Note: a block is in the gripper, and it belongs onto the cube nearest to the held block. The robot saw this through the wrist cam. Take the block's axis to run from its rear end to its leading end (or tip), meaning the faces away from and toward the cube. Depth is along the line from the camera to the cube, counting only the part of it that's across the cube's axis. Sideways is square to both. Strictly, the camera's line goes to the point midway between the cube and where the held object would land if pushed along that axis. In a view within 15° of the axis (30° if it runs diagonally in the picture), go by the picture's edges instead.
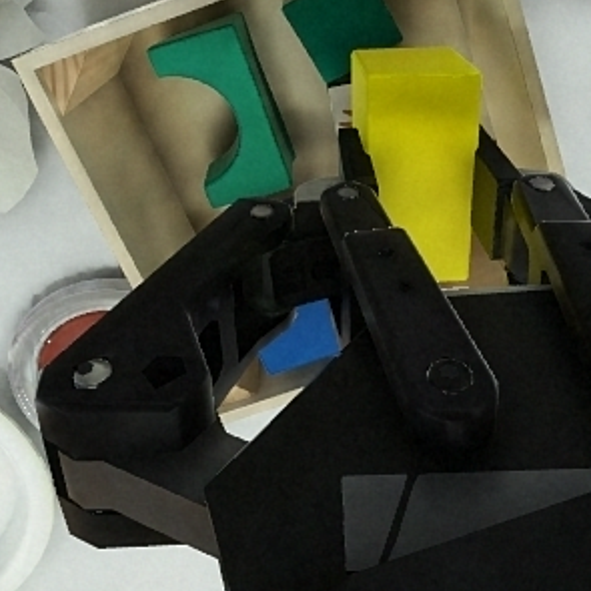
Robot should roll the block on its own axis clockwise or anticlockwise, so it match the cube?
anticlockwise
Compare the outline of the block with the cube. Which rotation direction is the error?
Clockwise
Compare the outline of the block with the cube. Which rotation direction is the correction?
Counterclockwise
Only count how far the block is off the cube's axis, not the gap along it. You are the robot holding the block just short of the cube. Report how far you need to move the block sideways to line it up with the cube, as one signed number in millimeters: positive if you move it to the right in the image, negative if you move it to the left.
-2.5 mm
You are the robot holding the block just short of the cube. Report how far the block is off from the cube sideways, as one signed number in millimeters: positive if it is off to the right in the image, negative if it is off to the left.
+2.5 mm
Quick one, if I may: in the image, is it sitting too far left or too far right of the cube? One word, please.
right
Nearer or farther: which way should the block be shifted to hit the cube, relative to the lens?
Nearer
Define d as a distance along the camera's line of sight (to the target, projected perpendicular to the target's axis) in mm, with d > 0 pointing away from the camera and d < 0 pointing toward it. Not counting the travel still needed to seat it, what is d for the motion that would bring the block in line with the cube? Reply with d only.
-2.7
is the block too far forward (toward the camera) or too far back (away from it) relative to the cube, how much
too far back, 2.7 mm
